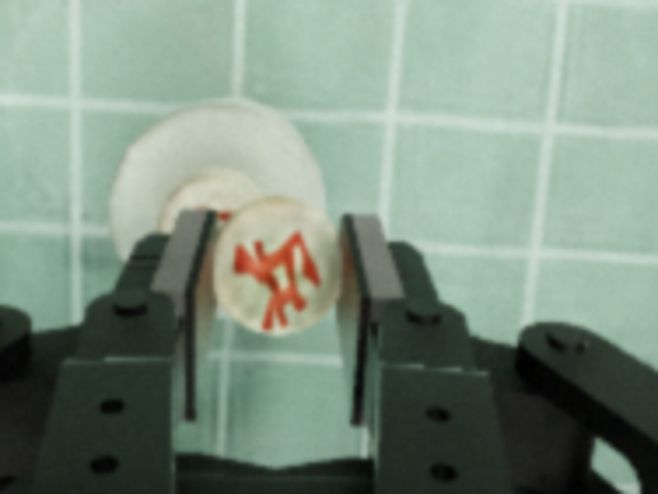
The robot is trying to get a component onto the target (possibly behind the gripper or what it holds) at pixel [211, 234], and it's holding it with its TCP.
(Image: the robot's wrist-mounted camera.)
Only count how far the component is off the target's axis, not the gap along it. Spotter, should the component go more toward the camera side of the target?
No
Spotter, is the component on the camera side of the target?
Yes
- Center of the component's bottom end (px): (278, 257)
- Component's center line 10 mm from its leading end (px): (277, 271)
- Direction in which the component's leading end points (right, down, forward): [-0.03, -0.16, 0.99]
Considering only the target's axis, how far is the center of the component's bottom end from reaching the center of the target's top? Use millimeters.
Unclear at this size: probably 25 to 45 mm. A closer look would settle it.
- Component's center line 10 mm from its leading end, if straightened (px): (276, 273)
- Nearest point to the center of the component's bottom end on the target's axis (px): (196, 272)
